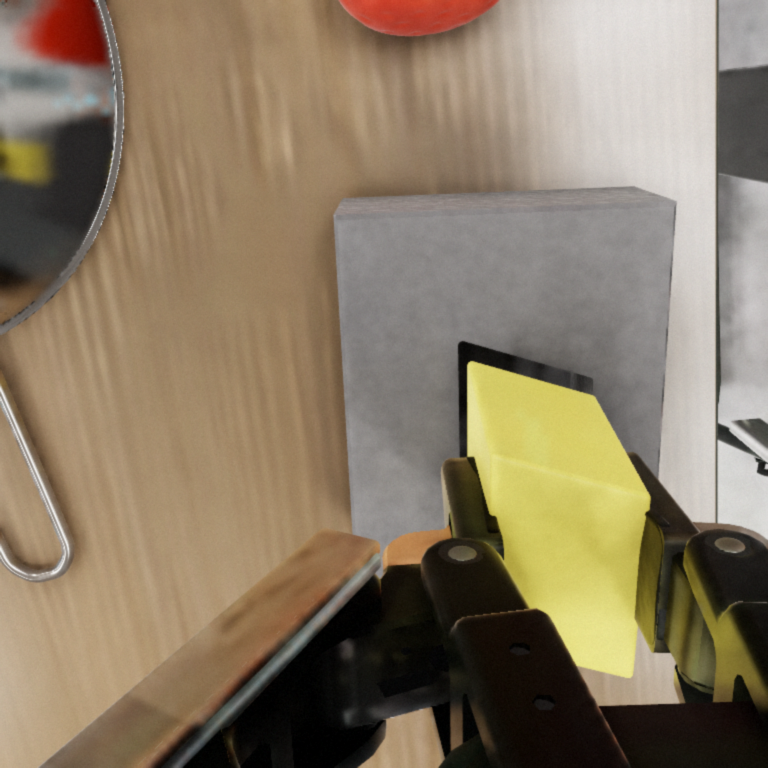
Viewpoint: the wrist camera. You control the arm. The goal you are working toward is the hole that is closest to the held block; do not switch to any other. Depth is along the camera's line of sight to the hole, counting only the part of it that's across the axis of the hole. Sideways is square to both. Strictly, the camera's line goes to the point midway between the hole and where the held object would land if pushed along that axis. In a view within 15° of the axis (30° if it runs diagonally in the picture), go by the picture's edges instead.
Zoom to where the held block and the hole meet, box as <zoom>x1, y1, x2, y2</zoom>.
<zoom>270, 190, 680, 600</zoom>
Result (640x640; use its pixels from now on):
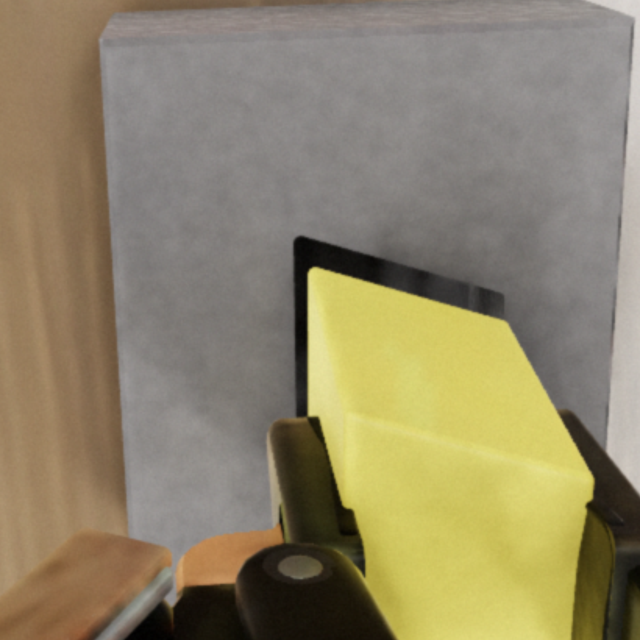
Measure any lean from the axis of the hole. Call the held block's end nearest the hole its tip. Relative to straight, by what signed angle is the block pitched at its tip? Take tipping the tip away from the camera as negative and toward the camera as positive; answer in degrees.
+5°
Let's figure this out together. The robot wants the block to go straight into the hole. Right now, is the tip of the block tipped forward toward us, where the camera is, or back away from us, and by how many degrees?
Forward toward us, 5 degrees.
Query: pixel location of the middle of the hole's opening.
(398, 402)
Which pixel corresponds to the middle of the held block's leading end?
(404, 422)
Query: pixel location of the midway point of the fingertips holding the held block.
(420, 483)
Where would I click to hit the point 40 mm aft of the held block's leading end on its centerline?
(462, 598)
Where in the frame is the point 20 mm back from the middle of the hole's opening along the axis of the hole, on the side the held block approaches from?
(420, 461)
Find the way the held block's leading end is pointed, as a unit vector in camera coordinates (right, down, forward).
[0.00, -0.40, 0.91]
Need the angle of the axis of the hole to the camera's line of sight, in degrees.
24°
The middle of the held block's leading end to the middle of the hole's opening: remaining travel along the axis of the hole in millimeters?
8 mm
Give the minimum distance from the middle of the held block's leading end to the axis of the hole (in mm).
0 mm
